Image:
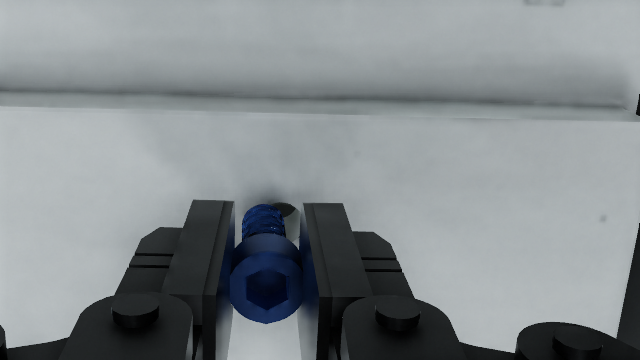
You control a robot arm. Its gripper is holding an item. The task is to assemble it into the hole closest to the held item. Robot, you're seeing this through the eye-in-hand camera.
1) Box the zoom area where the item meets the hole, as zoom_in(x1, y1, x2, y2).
zoom_in(170, 130, 330, 290)
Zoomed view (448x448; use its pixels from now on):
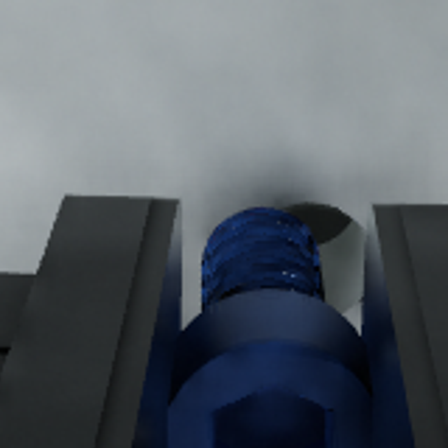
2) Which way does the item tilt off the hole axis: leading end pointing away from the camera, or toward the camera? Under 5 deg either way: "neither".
neither
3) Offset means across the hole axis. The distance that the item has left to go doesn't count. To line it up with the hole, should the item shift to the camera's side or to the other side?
the other side
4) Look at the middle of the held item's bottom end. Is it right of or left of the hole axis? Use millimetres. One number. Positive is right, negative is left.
-3.4
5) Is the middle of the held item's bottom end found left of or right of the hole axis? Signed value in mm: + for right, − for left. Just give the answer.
-3.4
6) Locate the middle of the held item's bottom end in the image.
(260, 259)
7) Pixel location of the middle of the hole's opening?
(309, 264)
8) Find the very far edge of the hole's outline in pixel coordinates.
(313, 322)
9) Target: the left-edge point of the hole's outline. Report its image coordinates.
(245, 269)
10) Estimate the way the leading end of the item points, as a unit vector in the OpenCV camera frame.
[-0.10, -0.32, 0.94]
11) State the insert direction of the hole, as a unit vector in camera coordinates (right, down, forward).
[-0.09, -0.32, 0.94]
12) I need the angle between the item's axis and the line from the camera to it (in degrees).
22 deg
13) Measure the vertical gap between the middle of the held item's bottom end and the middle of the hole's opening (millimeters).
2.3 mm
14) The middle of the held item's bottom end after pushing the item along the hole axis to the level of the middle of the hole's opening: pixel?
(260, 246)
